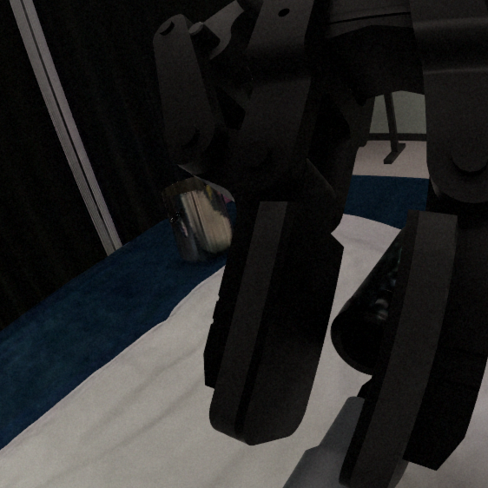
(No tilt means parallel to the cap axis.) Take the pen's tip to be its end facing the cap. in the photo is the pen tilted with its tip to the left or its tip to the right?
left
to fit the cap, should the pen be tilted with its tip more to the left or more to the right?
right
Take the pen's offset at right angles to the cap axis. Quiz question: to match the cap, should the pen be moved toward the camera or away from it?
Toward it
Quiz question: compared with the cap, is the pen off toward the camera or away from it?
Away from it
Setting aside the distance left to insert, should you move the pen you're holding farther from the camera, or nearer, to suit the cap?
Nearer
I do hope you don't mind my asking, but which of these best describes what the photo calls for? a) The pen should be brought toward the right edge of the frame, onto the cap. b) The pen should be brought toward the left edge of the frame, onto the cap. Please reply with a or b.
b
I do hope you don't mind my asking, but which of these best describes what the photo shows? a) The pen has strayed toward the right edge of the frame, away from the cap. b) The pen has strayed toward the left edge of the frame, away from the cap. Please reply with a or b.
a
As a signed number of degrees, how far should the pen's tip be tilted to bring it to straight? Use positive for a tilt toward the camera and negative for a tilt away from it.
-8°
